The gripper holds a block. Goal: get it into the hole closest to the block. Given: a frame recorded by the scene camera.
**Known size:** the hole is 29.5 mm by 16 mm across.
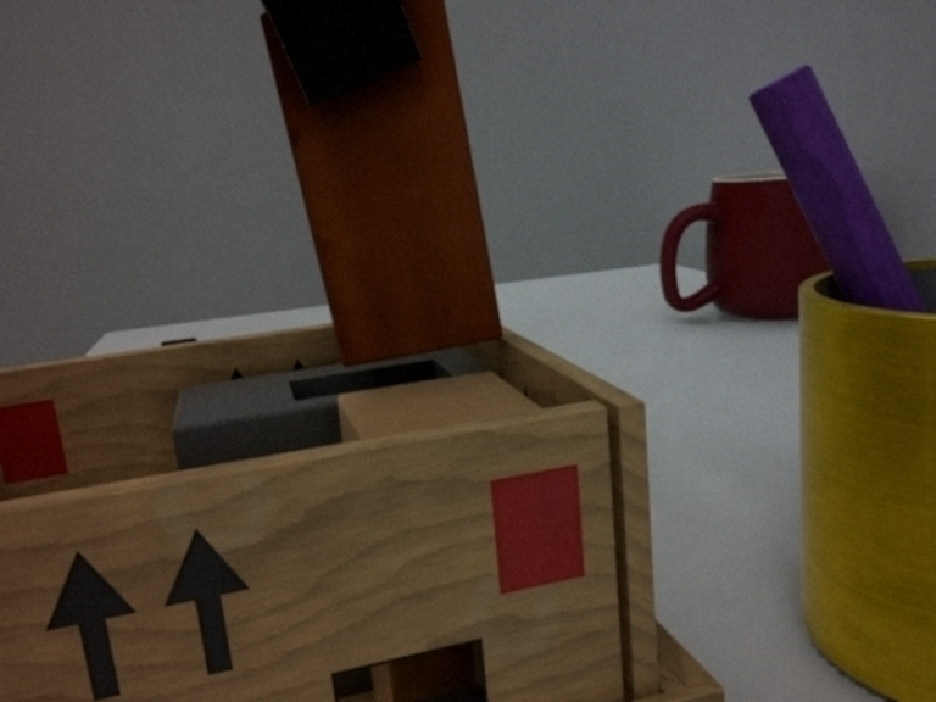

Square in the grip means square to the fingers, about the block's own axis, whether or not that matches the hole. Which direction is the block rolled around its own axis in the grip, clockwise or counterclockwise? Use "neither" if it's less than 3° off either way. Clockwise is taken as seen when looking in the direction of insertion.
Clockwise
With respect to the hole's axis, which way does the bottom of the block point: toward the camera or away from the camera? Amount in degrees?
Away, 5°
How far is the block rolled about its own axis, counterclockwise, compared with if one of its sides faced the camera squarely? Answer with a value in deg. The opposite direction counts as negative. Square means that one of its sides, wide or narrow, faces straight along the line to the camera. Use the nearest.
-4
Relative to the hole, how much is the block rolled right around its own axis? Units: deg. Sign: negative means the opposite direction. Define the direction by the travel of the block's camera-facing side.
-14
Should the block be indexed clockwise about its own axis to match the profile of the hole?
No
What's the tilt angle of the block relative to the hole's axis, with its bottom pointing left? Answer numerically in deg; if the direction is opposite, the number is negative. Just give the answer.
-6
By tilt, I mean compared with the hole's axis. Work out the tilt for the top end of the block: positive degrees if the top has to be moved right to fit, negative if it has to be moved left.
+6°
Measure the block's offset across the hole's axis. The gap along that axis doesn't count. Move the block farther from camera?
Yes
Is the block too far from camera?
No
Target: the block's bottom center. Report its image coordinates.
[423, 341]
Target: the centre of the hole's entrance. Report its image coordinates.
[368, 378]
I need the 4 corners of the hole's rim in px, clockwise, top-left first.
[288, 381], [433, 359], [453, 376], [294, 401]
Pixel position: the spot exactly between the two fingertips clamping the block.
[360, 86]
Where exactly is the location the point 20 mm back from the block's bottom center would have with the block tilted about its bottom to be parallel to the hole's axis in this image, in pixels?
[412, 231]
